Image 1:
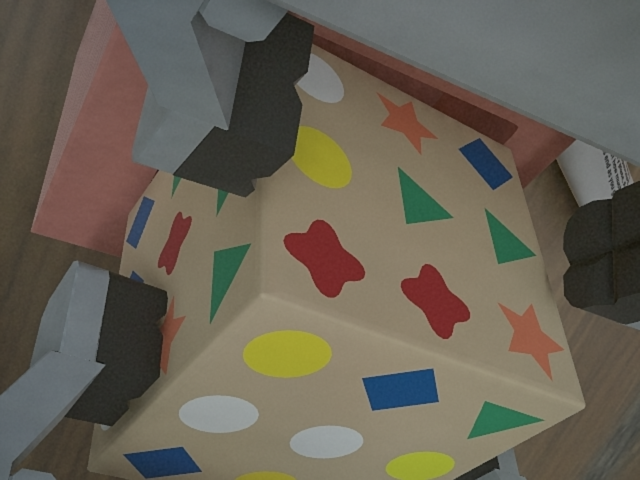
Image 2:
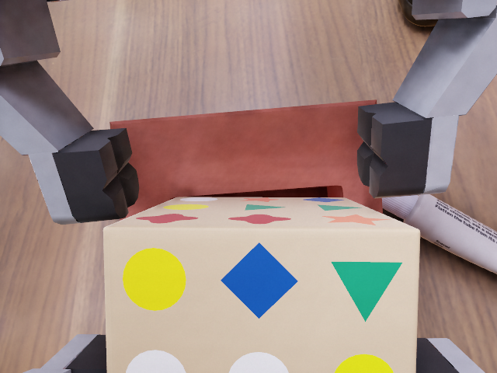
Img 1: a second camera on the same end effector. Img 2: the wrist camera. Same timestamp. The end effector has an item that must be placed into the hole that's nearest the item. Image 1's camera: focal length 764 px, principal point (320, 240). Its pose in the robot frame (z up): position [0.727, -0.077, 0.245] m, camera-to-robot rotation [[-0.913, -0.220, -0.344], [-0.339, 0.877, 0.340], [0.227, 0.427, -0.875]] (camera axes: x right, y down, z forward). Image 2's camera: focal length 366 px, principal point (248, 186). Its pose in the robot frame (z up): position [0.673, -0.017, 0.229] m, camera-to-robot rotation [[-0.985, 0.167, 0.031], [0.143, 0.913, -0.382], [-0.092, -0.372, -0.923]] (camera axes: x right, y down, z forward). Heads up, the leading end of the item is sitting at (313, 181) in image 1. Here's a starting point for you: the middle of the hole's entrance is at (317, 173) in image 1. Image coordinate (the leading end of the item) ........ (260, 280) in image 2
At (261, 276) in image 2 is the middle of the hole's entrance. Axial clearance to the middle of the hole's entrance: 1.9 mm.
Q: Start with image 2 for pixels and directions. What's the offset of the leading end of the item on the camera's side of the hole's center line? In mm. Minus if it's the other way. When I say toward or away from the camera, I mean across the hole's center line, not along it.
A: -0.8
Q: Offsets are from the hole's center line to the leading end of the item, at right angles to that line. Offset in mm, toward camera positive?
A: -0.8 mm
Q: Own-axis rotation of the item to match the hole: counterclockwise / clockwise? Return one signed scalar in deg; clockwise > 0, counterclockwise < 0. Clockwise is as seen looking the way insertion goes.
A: -4
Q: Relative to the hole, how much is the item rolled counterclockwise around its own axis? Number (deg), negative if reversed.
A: -4
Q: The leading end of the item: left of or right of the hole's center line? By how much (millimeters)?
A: left, 0.4 mm
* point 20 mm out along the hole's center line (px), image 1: (321, 249)
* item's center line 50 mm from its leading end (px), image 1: (324, 404)
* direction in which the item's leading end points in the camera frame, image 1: [-0.04, -0.76, 0.64]
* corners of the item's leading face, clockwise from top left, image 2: (175, 196), (346, 197), (343, 363), (177, 360)
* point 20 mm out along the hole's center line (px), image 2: (261, 299)
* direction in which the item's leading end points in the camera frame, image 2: [0.04, -0.07, 1.00]
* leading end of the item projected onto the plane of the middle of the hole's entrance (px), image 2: (260, 279)
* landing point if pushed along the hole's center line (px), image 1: (313, 175)
